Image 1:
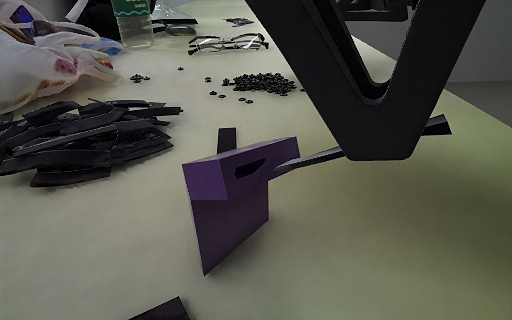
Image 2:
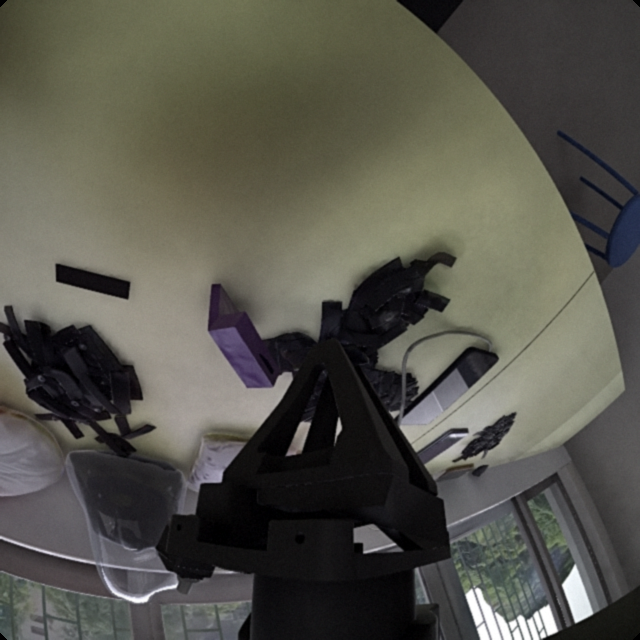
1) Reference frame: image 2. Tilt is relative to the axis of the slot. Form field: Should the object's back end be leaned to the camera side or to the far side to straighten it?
The back end should be leaned 10° to the far side.
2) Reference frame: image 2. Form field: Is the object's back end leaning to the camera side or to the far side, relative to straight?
The back end leans 10° to the camera side.
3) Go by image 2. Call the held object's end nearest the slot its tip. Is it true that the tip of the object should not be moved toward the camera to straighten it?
No
